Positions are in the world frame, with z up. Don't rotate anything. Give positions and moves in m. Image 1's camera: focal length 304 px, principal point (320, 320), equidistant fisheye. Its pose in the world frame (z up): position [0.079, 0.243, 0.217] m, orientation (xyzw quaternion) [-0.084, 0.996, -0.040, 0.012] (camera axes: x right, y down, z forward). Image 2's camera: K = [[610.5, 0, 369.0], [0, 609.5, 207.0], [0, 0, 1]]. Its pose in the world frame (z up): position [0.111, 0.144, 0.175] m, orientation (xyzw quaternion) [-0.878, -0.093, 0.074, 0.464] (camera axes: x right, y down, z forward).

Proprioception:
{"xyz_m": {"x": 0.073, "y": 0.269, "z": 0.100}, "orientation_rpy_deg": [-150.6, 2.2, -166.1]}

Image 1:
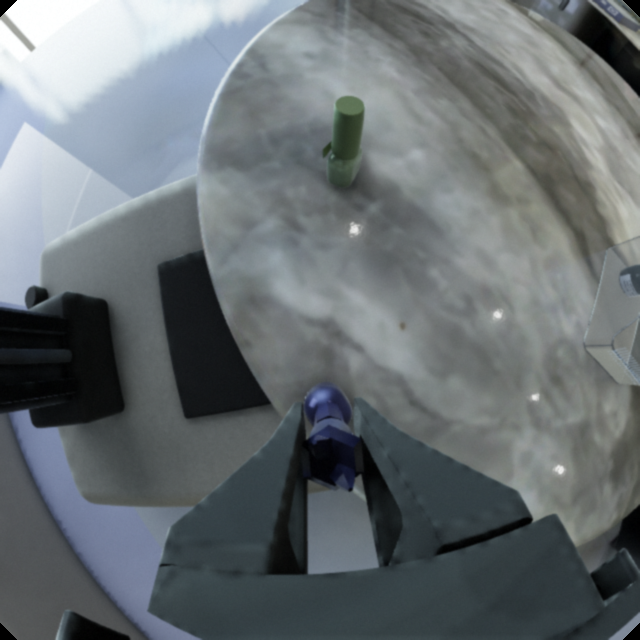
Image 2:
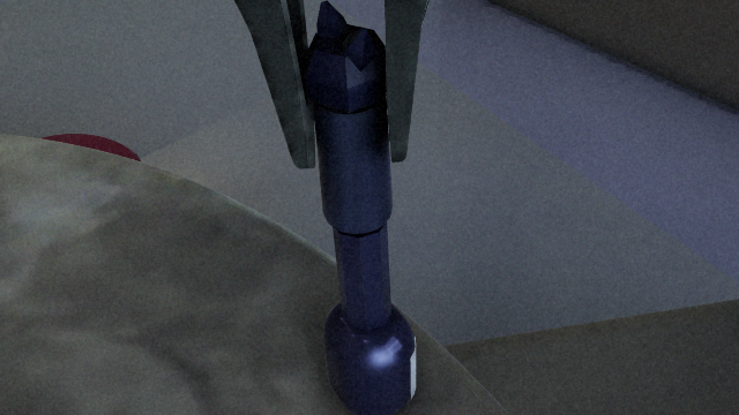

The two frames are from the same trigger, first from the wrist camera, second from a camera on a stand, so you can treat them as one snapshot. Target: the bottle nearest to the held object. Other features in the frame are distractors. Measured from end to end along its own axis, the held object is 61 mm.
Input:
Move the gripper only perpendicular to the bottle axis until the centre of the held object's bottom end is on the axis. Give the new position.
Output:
{"x": 0.074, "y": 0.266, "z": 0.100}
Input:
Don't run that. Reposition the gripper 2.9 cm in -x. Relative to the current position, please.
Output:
{"x": -0.029, "y": 0.000, "z": 0.000}
